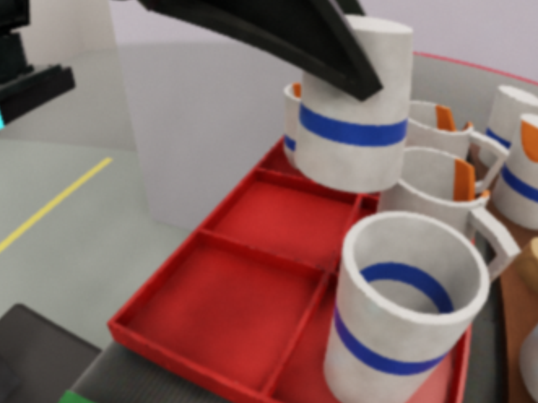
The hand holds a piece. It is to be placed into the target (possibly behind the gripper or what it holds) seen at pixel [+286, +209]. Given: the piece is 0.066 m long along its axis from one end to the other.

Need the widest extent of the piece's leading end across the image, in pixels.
107 px

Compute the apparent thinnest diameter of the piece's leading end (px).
52 px

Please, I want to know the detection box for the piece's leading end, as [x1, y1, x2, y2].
[294, 138, 400, 193]

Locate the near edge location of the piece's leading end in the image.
(349, 192)

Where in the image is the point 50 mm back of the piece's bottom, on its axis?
(358, 58)

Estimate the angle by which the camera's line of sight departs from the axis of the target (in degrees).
55°

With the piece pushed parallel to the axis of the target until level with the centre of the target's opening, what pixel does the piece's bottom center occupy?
(335, 244)

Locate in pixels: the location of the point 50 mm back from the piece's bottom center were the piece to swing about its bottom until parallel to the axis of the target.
(356, 58)

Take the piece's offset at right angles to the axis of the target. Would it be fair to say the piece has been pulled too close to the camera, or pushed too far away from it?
pulled

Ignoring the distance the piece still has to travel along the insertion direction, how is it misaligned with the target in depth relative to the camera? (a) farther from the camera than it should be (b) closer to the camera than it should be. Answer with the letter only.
b

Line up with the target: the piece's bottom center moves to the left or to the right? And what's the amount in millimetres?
left, 31.1 mm

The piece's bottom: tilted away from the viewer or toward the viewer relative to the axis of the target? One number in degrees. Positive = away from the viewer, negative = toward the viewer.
0

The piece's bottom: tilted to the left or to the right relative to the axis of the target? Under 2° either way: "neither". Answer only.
neither
